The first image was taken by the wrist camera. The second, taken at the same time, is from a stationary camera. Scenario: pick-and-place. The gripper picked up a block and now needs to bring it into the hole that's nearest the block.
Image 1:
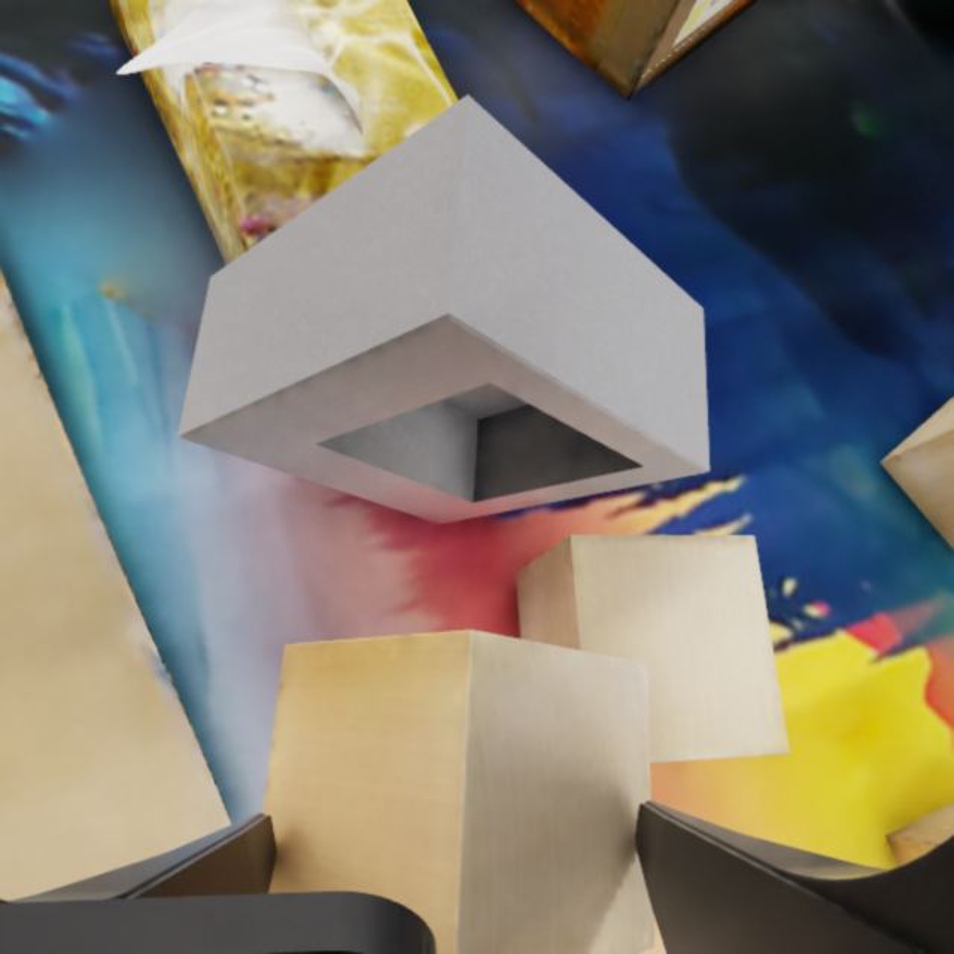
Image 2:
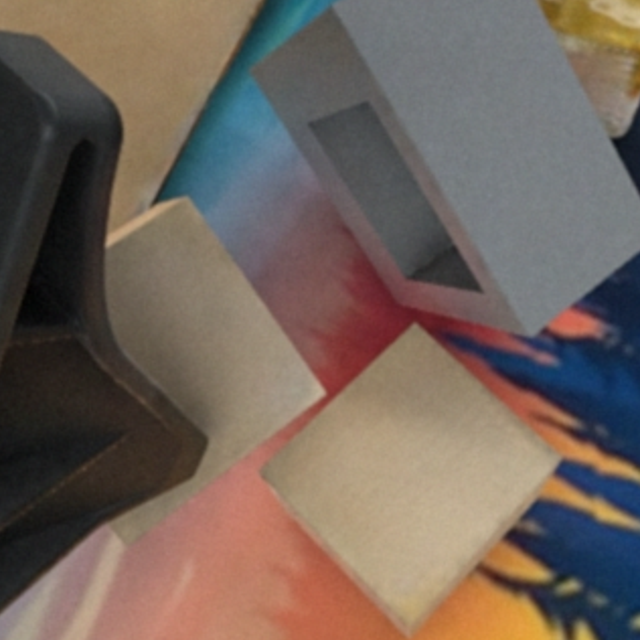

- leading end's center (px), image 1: (465, 653)
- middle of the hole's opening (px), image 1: (479, 455)
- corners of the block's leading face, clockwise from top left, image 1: (283, 644), (472, 628), (648, 663), (462, 669)
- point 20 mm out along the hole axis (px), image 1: (474, 530)
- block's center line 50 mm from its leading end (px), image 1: (452, 901)
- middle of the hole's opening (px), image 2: (389, 202)
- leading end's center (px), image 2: (236, 290)
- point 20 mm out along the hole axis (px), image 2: (334, 240)
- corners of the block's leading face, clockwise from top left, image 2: (159, 202), (187, 195), (327, 394), (273, 362)
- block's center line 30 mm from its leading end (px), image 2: (139, 358)
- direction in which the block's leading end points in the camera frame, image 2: [0.75, -0.58, 0.32]
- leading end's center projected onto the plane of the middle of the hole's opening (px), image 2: (386, 188)
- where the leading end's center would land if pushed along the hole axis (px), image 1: (479, 446)
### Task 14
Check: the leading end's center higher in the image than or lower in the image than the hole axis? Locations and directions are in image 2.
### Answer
higher
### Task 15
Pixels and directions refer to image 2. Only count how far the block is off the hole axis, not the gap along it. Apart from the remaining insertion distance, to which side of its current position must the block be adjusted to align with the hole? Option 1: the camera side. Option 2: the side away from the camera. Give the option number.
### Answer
2
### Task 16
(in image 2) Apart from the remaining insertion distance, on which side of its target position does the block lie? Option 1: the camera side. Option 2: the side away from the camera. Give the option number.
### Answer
1
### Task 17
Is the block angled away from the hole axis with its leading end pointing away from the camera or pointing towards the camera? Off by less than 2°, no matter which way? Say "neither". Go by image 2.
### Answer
neither
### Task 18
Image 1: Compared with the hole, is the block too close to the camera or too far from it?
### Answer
Too close
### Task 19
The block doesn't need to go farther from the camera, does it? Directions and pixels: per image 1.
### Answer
Yes, it does.
